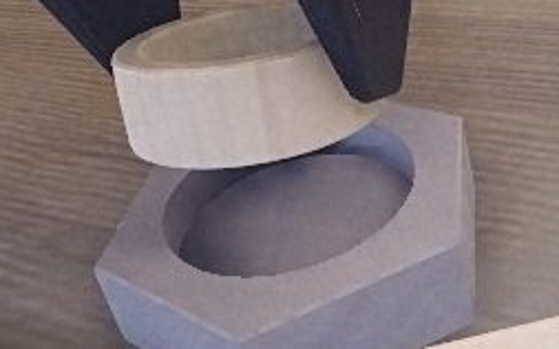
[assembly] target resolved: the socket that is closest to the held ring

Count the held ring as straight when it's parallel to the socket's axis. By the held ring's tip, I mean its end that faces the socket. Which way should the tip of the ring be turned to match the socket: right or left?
Right
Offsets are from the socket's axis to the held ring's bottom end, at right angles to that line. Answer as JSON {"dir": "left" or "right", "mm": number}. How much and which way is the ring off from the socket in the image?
{"dir": "left", "mm": 1.1}
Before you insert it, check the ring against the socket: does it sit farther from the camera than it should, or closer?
Closer
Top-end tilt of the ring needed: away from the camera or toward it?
The top end needs tilting 9.0° toward the camera.
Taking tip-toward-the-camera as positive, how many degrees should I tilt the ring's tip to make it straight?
-9.0 degrees
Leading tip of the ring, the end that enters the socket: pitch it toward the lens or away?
Away
